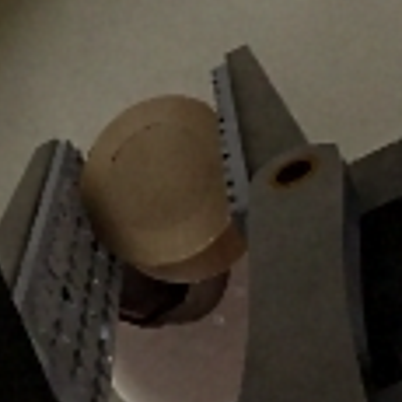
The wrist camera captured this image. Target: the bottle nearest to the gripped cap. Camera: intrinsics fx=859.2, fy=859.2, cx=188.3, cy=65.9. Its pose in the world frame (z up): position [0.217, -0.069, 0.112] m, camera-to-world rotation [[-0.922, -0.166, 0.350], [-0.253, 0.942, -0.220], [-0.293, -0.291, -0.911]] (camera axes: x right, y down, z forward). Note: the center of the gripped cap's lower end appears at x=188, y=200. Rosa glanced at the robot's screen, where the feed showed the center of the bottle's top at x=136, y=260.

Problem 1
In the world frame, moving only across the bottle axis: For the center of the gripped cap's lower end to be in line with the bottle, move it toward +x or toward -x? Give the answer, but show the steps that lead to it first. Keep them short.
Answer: Move toward the bottom of the picture ≈ 13.2 mm, along [0.09, 1.00, 0.00]
Move further from the camera ≈ 8.5 mm, along [1.00, -0.09, 0.00]
x: 13.2 × 0.09 + 8.5 × 1.0 = 9.7 mm
Final answer: +x

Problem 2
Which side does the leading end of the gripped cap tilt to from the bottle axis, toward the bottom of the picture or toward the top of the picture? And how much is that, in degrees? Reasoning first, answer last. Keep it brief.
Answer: Leading end at x=188, y=200
10 mm back along its center line: x=169, y=183
If it were straight, that would be at x=171, y=191
The difference has a component of 6.8 px toward the top of the picture
At about 6.04 px/mm, that's 6.8 / 6.04 = 1.1 mm
Its tail end leans asin(1.1 / 10) = 6° that way, so its leading end points toward the bottom of the picture
Final answer: 6° down

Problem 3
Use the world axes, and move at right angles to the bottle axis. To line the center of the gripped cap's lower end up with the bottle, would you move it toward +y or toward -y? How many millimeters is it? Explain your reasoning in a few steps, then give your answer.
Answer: Move toward the bottom of the picture ≈ 13.2 mm, along [0.09, 1.00, 0.00]
Move further from the camera ≈ 8.5 mm, along [1.00, -0.09, 0.00]
y: 13.2 × 1.0 + 8.5 × -0.09 = 12.4 mm
Final answer: 12.4 mm +y

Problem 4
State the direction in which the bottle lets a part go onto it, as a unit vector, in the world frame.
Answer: [0.00, 0.00, -1.00]

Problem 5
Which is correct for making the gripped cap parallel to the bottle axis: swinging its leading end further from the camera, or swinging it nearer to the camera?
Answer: further

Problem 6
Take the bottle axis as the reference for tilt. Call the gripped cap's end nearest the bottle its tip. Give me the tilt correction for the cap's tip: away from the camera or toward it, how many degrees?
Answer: Away from the camera, 5°

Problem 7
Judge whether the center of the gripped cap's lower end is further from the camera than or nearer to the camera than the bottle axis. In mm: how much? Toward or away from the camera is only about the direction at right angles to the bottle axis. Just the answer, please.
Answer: 8.5 mm nearer

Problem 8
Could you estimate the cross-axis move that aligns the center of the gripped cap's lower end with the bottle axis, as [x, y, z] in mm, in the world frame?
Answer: [9.7, 12.4, 0.0]

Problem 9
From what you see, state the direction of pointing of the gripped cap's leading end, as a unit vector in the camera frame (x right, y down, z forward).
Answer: [0.33, 0.41, 0.85]

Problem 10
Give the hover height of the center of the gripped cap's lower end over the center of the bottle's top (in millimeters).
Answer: 7.7

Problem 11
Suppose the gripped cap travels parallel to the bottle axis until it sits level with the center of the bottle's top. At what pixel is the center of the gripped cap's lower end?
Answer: x=201, y=206

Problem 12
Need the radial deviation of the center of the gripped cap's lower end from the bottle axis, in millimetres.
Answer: 15.7
